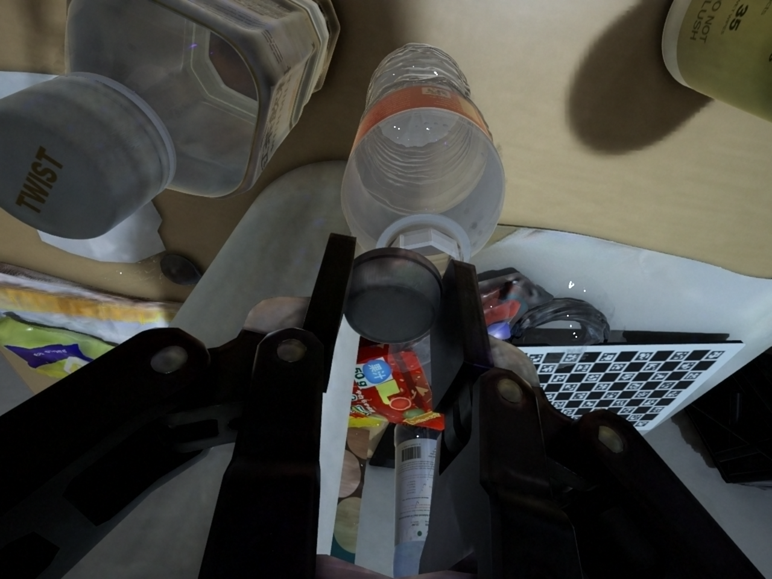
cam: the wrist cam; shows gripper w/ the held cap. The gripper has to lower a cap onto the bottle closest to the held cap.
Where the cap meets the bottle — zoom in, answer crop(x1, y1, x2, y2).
crop(290, 140, 530, 380)
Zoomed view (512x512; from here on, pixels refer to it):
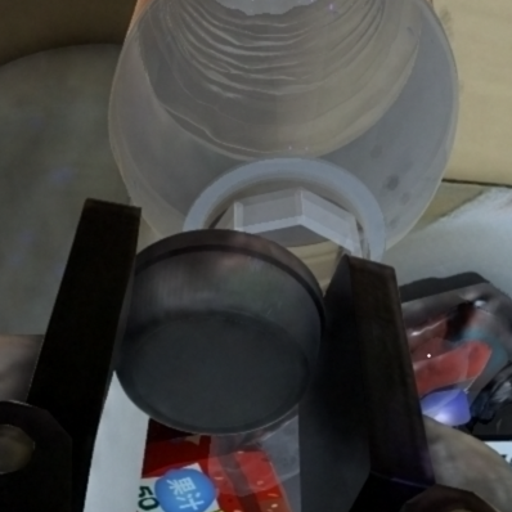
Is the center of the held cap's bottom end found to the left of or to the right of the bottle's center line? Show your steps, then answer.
Leading end at (217, 314), bottle at (284, 286)
Gap along the axis ≈ 6.5 mm
Pushed straight on, it lands at (219, 284)
Its miss has a component of 65.1 px to the left
Scale that way ≈ 6.94 px/mm
Offset = 65.1 / 6.94 = 9.4 mm
=> Left
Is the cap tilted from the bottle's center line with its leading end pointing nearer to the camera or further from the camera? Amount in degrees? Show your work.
If it were straight, the cap would be seen about 41° from end-on
It's seen about 45° from end-on
Its rear end leans 45 - 41 = 4° further from the camera, so its leading end points nearer to the camera
=> Nearer, 4°
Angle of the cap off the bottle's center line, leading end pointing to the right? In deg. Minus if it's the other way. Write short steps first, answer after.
Leading end at (217, 314)
10 mm back along its center line: (213, 368)
If it were straight, that would be at (215, 365)
The difference has a component of 1.8 px to the left
At about 7.75 px/mm, that's 1.8 / 7.75 = 0.2 mm
Its rear end leans asin(0.2 / 10) = 1° that way, so its leading end points to the right
=> 1
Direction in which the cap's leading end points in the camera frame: [0.07, -0.70, 0.71]
